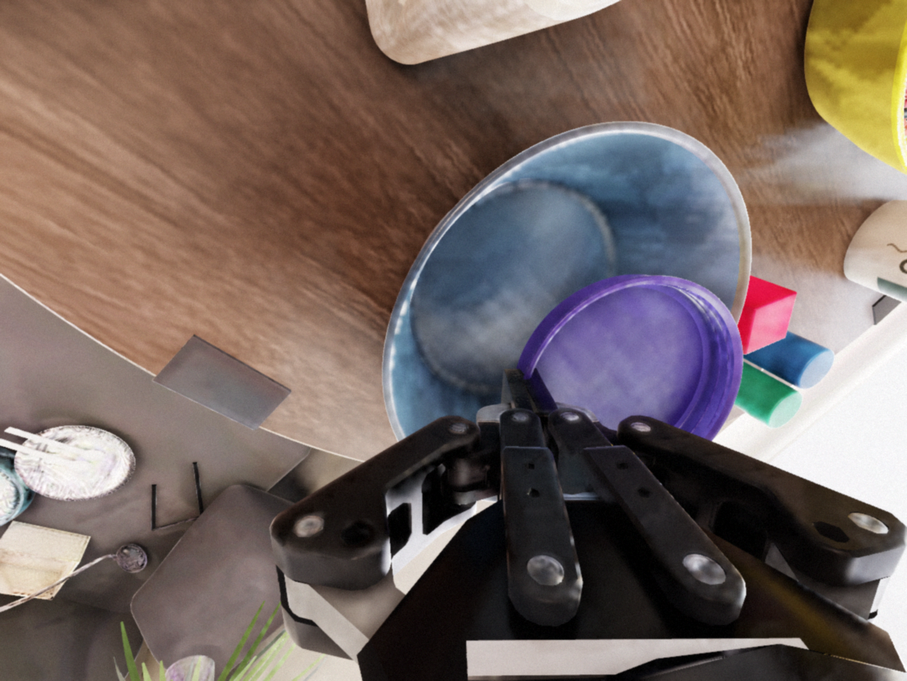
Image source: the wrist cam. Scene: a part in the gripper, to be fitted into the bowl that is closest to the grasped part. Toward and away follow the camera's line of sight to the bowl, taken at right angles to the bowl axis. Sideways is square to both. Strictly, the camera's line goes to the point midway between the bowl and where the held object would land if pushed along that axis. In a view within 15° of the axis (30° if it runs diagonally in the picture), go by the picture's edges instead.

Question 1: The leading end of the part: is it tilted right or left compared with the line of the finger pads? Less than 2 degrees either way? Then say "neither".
left
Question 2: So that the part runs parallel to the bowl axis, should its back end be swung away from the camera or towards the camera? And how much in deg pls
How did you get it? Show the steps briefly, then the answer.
If it were straight, the part would be seen about 52° from end-on
It's seen about 40° from end-on
Its back end leans 52 - 40 = 12° towards the camera, so its leading end points away from the camera
Final answer: 12 degrees away
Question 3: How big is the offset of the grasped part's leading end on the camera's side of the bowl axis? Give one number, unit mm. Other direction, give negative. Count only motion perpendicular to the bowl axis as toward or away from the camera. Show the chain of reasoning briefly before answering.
Leading end at (613, 380), bowl at (583, 350)
Gap along the axis ≈ 12.0 mm
Pushed straight in, it lands at (596, 366)
Its miss has a component of 20.0 px away from the camera
Scale that way ≈ 1.58 px/mm
Offset = 20.0 / 1.58 = 12.7 mm
Final answer: -12.7
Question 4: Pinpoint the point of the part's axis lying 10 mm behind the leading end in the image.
(627, 391)
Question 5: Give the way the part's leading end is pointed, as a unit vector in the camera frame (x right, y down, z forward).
[-0.19, -0.34, 0.92]
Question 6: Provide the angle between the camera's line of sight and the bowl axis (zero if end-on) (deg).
47
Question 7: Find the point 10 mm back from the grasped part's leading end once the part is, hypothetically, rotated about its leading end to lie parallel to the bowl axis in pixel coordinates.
(630, 393)
